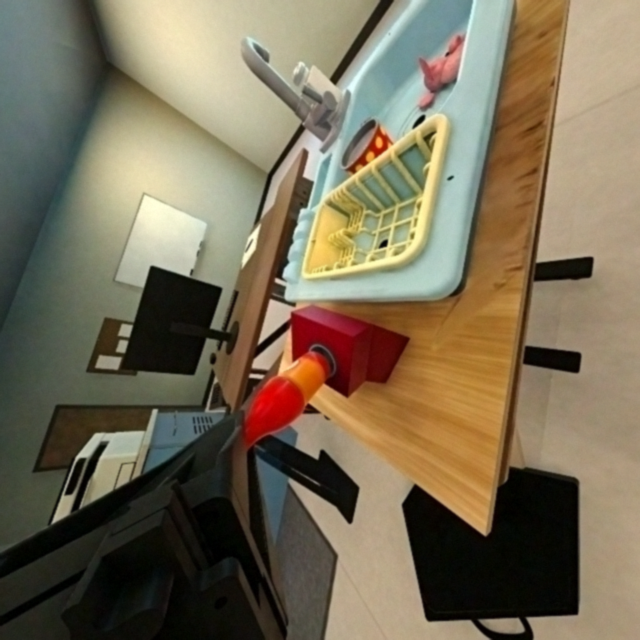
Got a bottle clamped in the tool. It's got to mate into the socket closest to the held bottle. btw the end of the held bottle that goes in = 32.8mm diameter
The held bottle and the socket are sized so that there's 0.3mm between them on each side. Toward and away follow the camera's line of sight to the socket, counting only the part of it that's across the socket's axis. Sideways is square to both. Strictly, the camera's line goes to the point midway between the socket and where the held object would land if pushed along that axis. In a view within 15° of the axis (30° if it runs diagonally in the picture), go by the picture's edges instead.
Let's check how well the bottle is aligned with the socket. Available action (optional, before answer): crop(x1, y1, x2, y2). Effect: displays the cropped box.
crop(140, 310, 340, 510)
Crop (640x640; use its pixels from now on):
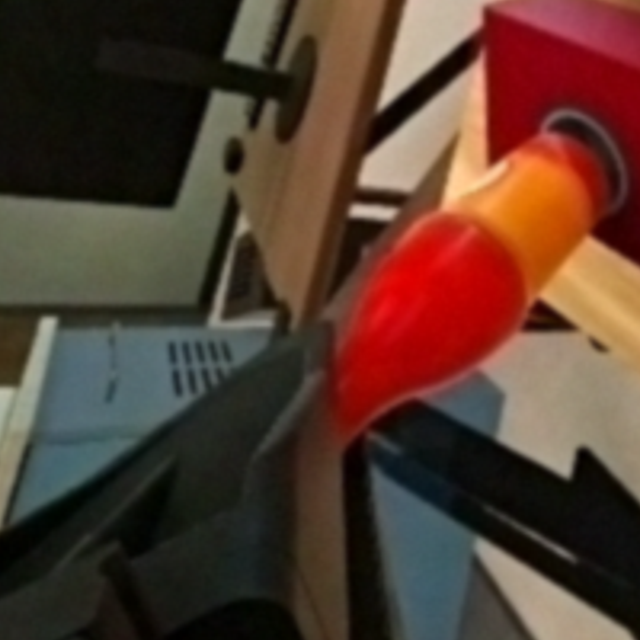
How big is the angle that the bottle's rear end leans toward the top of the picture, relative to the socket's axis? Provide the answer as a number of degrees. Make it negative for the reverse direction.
-8
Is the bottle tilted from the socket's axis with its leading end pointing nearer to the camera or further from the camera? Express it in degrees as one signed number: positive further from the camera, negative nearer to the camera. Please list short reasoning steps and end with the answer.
If it were straight, the bottle would be seen about 53° from end-on
It's seen about 40° from end-on
Its rear end leans 53 - 40 = 13° nearer to the camera, so its leading end points further from the camera
Answer: +13
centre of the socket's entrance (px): (580, 164)
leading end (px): (566, 176)
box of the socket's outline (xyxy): [543, 116, 621, 211]
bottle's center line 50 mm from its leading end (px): (471, 270)
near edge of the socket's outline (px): (609, 145)
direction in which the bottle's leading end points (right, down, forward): [0.45, -0.27, 0.85]
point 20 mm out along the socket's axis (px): (536, 191)
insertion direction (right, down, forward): [0.66, -0.28, 0.69]
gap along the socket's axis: 9.6 mm
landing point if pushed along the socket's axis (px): (586, 163)
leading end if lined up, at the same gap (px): (560, 176)
